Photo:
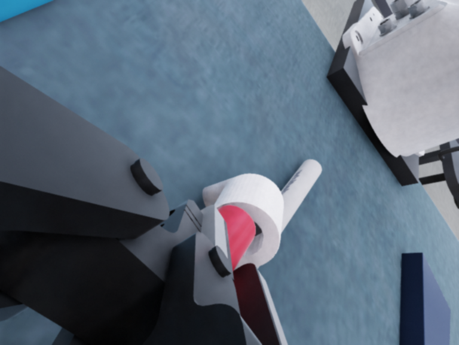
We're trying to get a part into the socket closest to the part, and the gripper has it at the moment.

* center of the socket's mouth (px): (240, 236)
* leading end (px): (235, 223)
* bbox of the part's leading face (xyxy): [215, 203, 256, 242]
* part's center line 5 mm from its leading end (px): (229, 231)
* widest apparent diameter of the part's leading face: 46 px
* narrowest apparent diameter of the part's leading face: 34 px
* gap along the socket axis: 3.0 mm
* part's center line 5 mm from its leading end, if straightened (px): (232, 230)
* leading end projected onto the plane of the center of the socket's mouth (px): (237, 219)

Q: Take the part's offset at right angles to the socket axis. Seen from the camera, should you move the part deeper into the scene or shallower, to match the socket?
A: Deeper

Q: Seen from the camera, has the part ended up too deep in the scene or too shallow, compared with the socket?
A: Too shallow

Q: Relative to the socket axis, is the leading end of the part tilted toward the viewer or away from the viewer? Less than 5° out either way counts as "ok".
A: toward

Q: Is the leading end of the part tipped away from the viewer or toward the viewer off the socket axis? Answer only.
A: toward
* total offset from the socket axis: 7.6 mm
